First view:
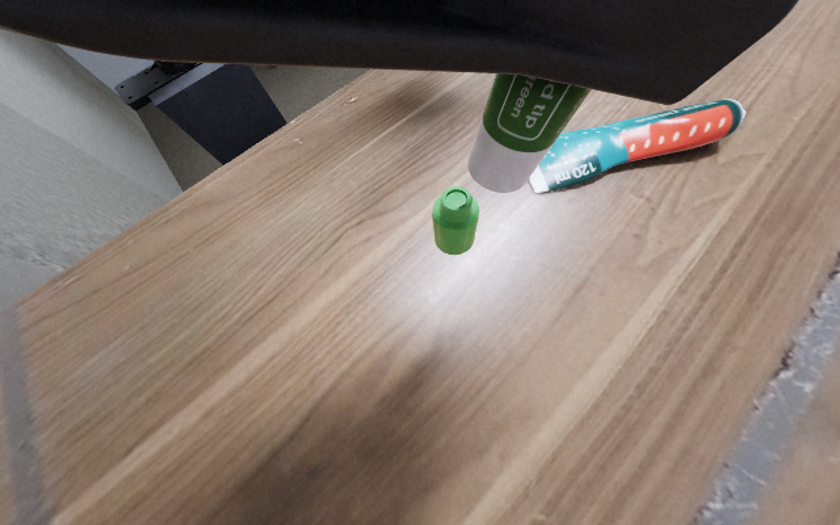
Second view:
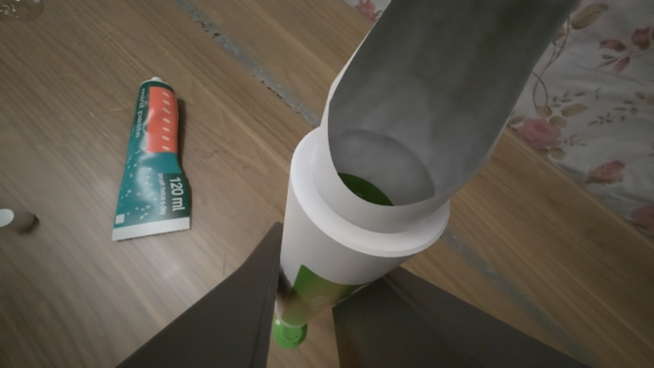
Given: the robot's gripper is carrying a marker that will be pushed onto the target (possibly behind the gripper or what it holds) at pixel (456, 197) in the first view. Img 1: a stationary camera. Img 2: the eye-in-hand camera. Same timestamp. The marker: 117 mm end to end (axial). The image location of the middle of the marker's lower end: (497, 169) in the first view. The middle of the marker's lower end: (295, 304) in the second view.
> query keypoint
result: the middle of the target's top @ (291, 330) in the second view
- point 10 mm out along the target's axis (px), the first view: (457, 176)
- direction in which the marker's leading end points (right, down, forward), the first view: [-0.07, 0.38, 0.92]
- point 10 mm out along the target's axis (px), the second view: (293, 334)
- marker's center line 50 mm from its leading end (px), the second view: (313, 275)
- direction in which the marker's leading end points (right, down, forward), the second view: [-0.20, 0.57, 0.80]
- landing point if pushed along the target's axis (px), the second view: (292, 303)
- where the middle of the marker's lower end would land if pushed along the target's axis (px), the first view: (490, 197)
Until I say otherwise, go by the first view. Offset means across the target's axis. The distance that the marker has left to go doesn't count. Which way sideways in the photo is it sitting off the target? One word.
right
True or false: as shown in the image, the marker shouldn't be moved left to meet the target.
False
